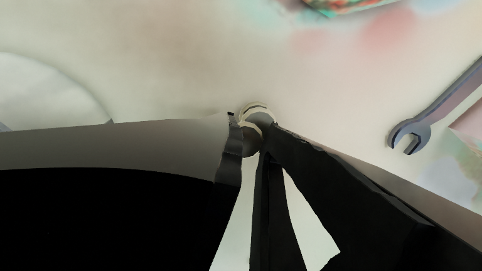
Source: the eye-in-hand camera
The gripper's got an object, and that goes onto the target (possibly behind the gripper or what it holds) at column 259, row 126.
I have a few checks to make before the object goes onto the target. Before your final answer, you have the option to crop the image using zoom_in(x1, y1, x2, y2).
zoom_in(200, 80, 310, 190)
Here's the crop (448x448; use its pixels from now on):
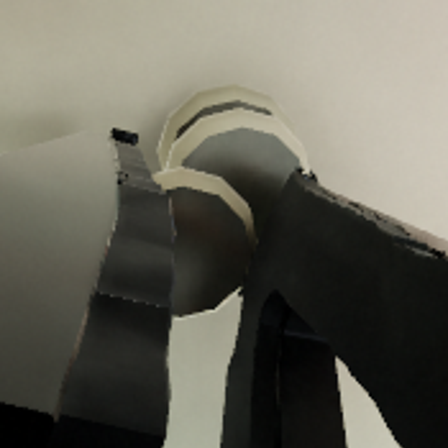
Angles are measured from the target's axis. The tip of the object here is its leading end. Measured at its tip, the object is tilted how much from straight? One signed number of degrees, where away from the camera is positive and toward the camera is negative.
+5°
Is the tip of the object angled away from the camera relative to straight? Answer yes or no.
yes
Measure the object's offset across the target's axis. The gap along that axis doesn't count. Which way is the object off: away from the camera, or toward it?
away
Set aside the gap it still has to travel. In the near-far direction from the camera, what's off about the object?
It's too far from the camera.
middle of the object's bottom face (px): (178, 238)
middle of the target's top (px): (240, 190)
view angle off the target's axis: 24 deg
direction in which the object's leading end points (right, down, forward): [-0.04, -0.33, 0.94]
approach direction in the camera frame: [-0.06, -0.42, 0.91]
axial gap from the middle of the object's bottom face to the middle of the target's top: 2.4 mm
